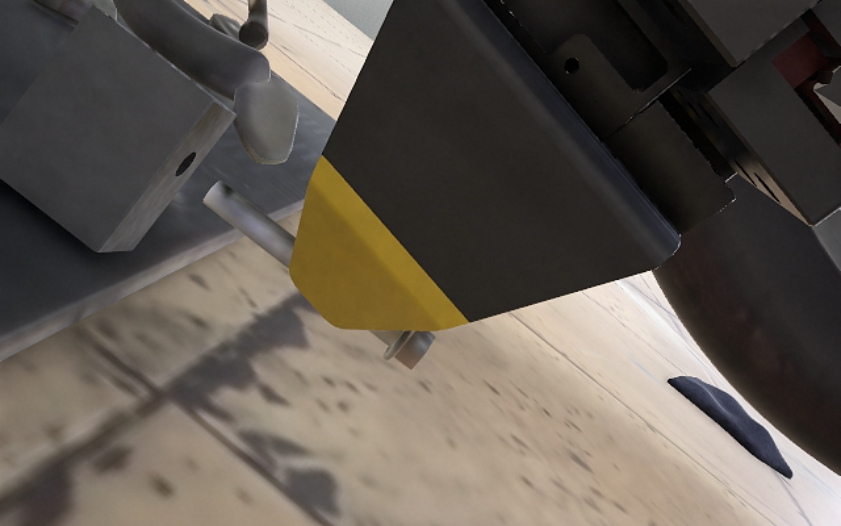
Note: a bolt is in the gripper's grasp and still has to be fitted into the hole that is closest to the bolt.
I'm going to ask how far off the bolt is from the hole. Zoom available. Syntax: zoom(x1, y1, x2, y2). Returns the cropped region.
zoom(120, 70, 350, 300)
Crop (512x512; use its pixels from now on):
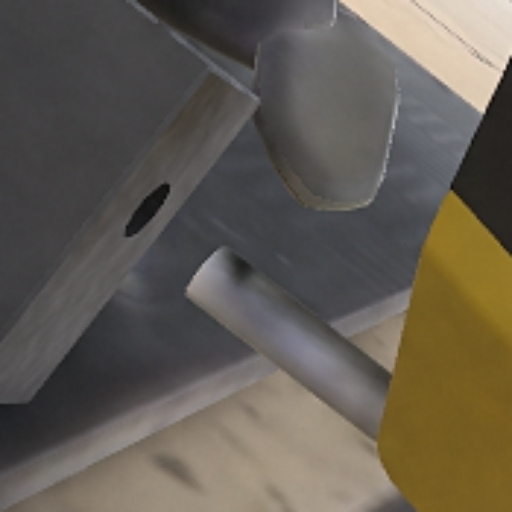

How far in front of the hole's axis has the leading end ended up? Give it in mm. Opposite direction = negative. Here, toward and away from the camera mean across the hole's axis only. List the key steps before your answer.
Leading end at (206, 270), hole at (147, 210)
Gap along the axis ≈ 9.4 mm
Pushed straight in, it lands at (122, 205)
Its miss has a component of 22.1 px toward the viewer
Scale that way ≈ 2.86 px/mm
Offset = 22.1 / 2.86 = 7.7 mm
Answer: 7.7

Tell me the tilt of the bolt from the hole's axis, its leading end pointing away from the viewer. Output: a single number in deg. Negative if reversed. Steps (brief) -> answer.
If it were straight, the bolt would be seen about 78° from end-on
It's seen about 79° from end-on
Its rear end leans 79 - 78 = 1° away from the viewer, so its leading end points toward the viewer
Answer: -1

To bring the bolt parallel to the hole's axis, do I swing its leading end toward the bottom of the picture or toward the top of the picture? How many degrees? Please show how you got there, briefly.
Leading end at (206, 270)
10 mm back along its center line: (296, 339)
If it were straight, that would be at (295, 340)
The difference has a component of 0.7 px toward the top of the picture
At about 11.25 px/mm, that's 0.7 / 11.25 = 0.1 mm
Its rear end leans asin(0.1 / 10) = 1° that way, so its leading end points toward the bottom of the picture
Answer: Up, 1 degree
